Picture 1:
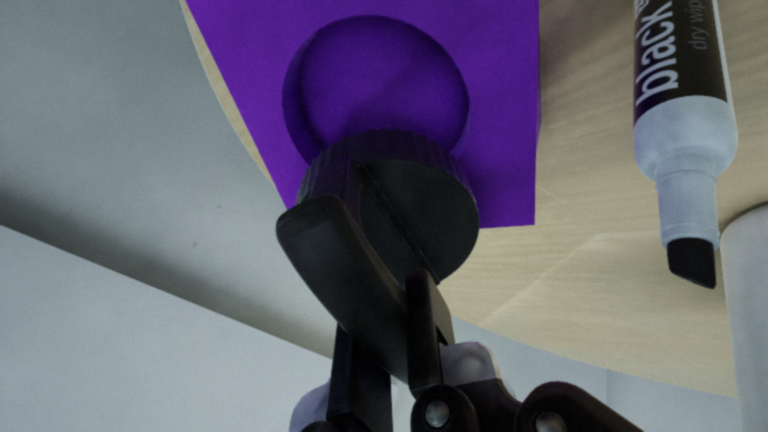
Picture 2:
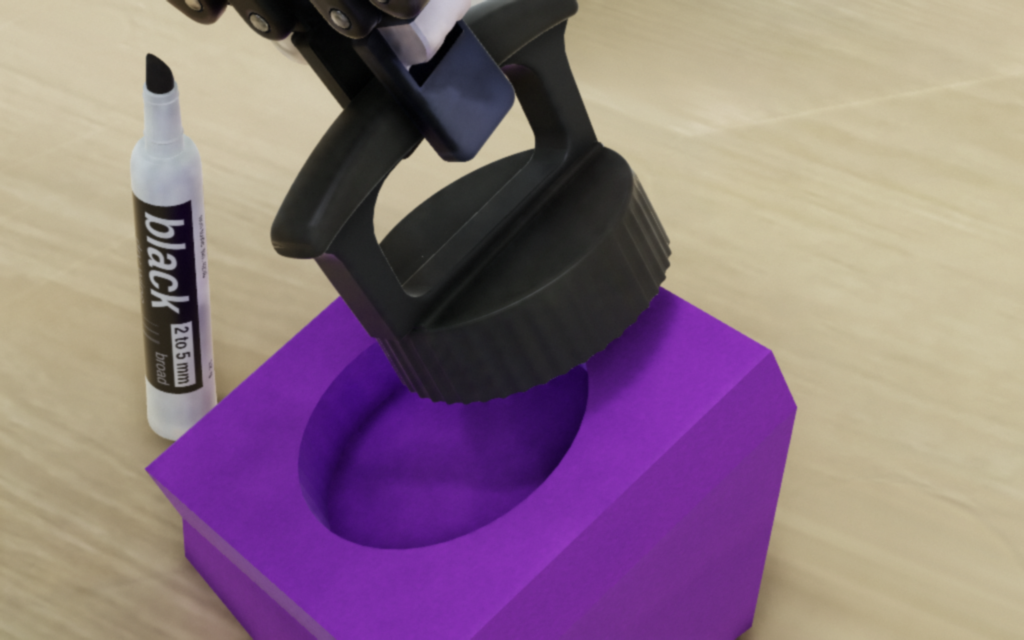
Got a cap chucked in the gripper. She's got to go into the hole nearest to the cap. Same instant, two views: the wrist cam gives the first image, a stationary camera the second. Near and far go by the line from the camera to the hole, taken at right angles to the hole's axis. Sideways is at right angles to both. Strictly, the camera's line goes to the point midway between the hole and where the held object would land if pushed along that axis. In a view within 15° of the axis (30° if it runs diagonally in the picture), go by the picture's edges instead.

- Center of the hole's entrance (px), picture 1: [373, 121]
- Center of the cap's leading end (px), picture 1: [383, 204]
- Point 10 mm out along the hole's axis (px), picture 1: [367, 133]
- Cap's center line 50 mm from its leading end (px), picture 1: [392, 306]
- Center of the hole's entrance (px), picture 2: [440, 421]
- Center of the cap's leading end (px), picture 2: [532, 304]
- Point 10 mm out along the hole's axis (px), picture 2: [423, 393]
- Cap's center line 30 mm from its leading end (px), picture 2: [474, 200]
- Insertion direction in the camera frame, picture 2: [0.37, 0.65, 0.66]
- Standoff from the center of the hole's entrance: 9.2 mm
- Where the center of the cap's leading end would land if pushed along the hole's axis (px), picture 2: [546, 331]
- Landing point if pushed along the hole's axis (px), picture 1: [387, 192]

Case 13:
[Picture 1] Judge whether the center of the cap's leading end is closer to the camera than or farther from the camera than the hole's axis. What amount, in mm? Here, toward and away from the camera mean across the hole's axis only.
Farther, 28.5 mm

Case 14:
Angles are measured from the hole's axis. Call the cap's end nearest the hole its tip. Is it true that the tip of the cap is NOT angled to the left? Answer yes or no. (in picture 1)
no

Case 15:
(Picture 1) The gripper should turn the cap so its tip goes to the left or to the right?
So the tip goes to the right.

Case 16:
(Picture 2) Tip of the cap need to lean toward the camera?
No

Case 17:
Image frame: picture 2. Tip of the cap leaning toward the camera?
Yes
